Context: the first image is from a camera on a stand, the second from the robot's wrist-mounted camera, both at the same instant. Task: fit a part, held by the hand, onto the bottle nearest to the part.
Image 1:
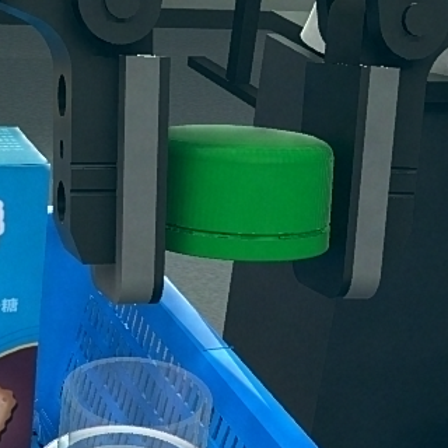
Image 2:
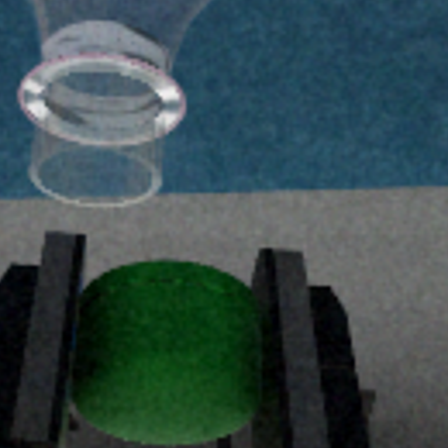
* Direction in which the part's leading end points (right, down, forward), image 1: [-0.07, 0.96, 0.27]
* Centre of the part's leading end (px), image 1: (234, 240)
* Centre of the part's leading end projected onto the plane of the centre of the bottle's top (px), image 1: (214, 379)
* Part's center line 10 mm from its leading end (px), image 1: (238, 179)
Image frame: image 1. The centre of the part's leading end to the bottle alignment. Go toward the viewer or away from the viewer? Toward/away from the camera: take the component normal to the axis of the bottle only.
Toward
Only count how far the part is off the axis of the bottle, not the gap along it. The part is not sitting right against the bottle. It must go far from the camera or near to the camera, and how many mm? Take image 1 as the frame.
Near to the camera, by 8.0 mm.
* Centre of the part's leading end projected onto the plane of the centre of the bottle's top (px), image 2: (173, 175)
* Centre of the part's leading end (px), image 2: (168, 311)
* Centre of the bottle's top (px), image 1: (138, 392)
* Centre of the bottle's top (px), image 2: (95, 178)
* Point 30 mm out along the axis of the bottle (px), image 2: (80, 336)
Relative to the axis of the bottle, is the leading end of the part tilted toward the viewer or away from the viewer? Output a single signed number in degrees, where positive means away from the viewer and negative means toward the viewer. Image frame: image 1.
-10
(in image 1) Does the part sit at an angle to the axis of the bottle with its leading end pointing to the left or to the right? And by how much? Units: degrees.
4 degrees right
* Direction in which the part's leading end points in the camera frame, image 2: [0.02, -0.69, 0.72]
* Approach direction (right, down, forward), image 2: [0.03, -0.82, 0.58]
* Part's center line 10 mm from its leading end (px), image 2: (166, 366)
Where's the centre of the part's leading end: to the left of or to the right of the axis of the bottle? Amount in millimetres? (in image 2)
14.6 mm right
